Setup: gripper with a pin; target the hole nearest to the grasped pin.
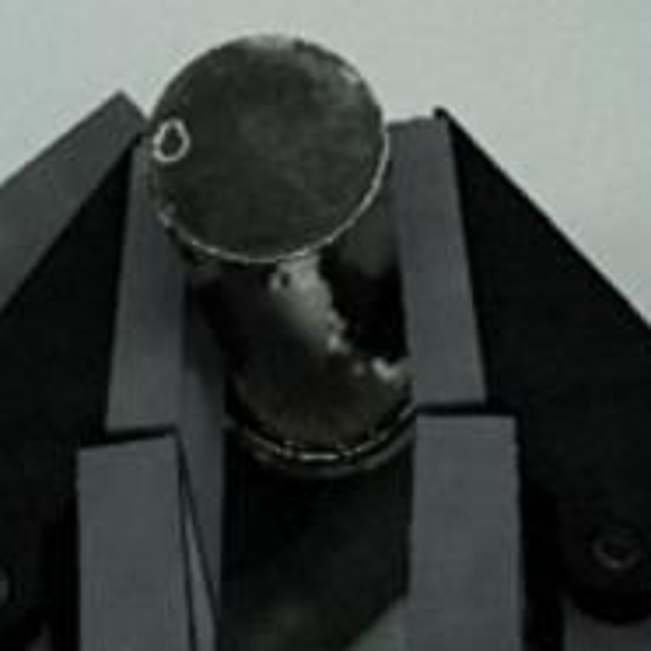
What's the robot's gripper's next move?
Tilt the pin's back end 4° further from the camera, pivoting on its leading end. Move the pin 16 mm to the left and 3 mm nearer to the camera. Then guide it straight in.
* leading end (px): (323, 363)
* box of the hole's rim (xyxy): [90, 338, 327, 581]
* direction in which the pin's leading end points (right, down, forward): [0.11, 0.51, 0.85]
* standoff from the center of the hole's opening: 5 mm
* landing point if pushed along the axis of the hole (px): (327, 378)
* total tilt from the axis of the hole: 4°
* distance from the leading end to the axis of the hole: 16 mm
